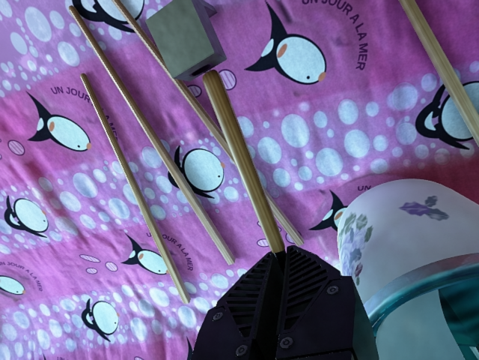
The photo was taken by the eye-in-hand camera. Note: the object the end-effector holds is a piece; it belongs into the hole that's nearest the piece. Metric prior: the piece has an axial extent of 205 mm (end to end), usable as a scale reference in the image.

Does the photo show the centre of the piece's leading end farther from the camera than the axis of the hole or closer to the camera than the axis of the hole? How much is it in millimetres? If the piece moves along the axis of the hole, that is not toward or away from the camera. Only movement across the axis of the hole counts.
5.0 mm farther

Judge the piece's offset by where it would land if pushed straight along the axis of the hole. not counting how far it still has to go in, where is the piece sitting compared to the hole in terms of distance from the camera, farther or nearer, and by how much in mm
farther, 5.0 mm

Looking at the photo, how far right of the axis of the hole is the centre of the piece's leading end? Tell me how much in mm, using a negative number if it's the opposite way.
3.4

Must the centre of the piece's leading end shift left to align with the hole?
yes

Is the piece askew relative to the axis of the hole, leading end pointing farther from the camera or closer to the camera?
farther

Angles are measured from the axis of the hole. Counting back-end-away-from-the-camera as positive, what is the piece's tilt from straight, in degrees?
-8 degrees

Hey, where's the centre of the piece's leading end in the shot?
(209, 72)

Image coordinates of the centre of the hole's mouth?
(201, 70)

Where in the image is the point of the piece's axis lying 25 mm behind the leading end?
(225, 114)

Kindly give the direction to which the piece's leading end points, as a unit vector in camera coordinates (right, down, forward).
[-0.37, -0.93, 0.00]

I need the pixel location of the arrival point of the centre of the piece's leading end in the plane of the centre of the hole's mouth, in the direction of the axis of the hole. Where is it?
(208, 69)

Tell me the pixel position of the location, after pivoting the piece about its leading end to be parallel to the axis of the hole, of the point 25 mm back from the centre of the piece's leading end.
(228, 114)

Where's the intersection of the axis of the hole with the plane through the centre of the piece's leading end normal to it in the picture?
(202, 73)
